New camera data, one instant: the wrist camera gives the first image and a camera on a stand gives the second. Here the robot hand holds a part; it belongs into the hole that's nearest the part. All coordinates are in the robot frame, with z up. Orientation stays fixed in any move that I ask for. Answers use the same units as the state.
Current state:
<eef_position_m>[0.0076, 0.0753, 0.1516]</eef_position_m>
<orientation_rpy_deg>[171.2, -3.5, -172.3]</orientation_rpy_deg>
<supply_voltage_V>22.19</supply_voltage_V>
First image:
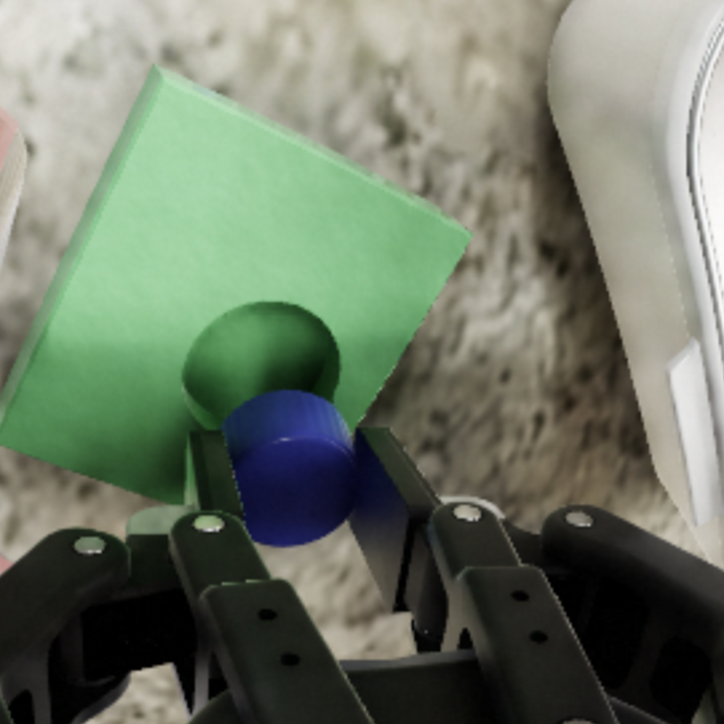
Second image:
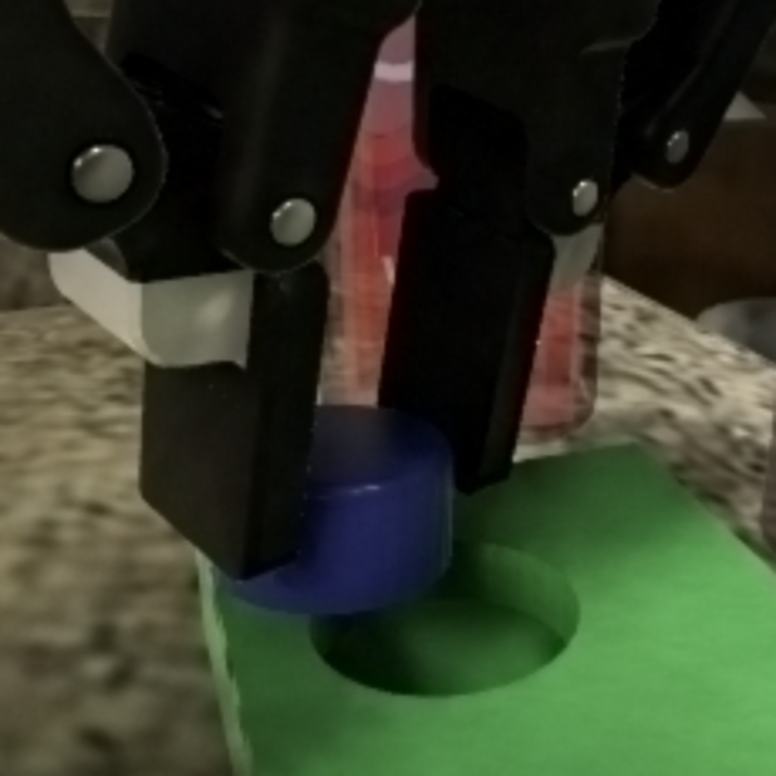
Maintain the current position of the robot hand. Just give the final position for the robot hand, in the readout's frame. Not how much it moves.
[0.0076, 0.0753, 0.1516]
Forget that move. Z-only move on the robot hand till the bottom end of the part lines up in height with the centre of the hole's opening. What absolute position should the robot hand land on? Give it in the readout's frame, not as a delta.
[0.0076, 0.0753, 0.1482]
